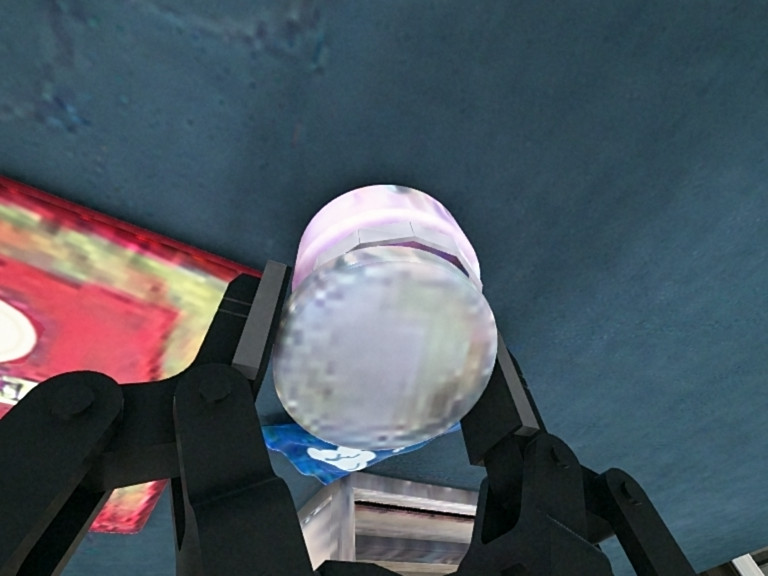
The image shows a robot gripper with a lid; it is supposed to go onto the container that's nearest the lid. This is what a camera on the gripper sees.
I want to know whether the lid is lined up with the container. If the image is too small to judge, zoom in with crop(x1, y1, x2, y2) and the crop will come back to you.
crop(210, 100, 550, 440)
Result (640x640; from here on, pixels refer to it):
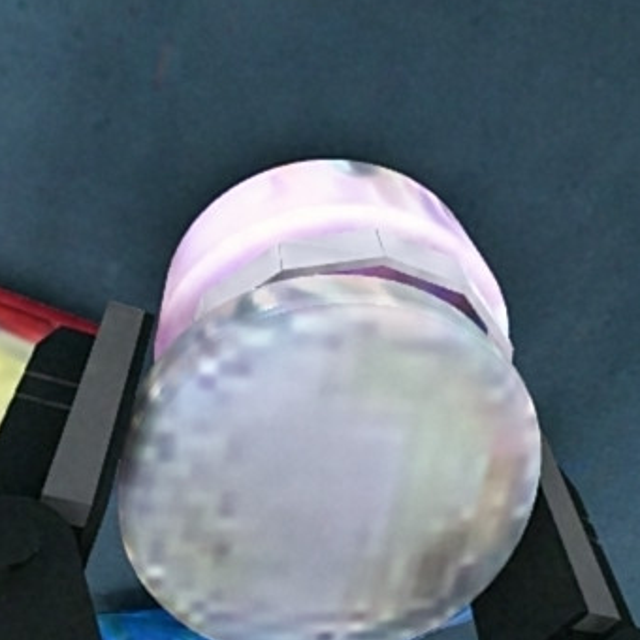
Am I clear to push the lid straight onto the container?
Not yet. Swing the lid's tail end 4.4 degrees left and 13.7 degrees to the far side, pivoting on its leading end. Shift the lid 4.6 mm right and 2.4 mm to the near side. Then guide it straight on.
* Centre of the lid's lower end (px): [327, 464]
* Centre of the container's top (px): [347, 405]
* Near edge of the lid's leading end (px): [287, 276]
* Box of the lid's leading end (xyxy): [123, 273, 514, 618]
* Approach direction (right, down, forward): [-0.11, -0.62, 0.78]
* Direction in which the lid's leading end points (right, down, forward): [-0.15, -0.40, 0.90]
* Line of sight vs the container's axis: 43.3 degrees
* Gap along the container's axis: 9.4 mm
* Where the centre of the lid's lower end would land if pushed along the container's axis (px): [320, 421]
